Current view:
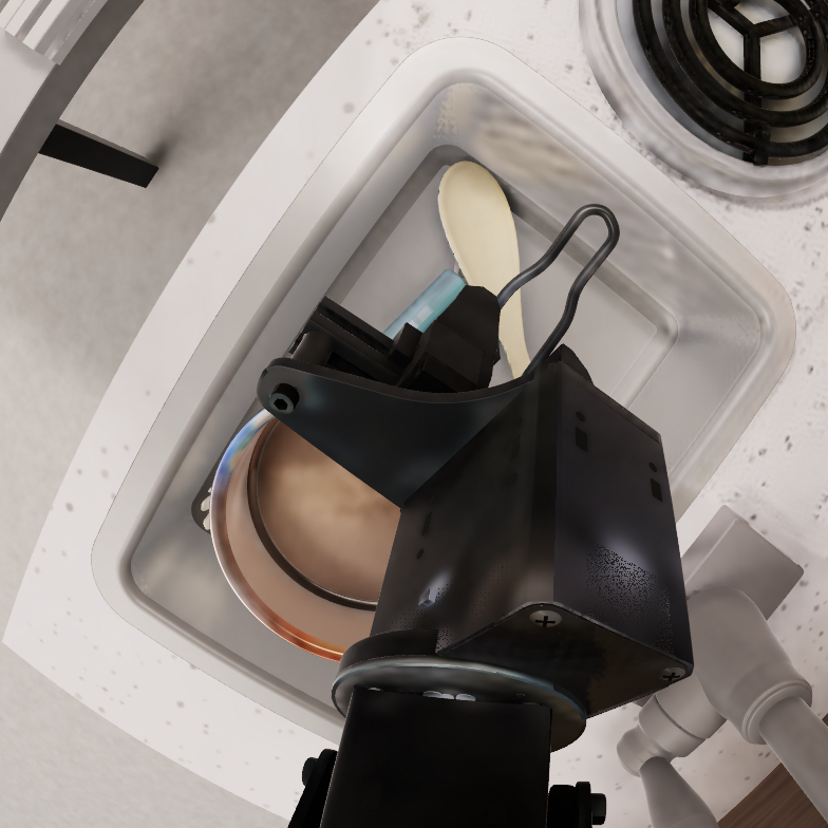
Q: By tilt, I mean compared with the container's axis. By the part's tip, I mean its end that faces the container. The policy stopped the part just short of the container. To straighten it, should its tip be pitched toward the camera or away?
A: Its tip should be pitched away from the camera.
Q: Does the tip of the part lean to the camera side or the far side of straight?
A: It leans to the camera side, by 5°.
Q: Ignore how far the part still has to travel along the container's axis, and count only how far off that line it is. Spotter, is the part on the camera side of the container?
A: No
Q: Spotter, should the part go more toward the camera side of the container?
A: Yes
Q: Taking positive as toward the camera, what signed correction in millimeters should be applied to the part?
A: +7.8 mm
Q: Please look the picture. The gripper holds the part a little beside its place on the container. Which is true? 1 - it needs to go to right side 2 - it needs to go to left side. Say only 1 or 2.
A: 1
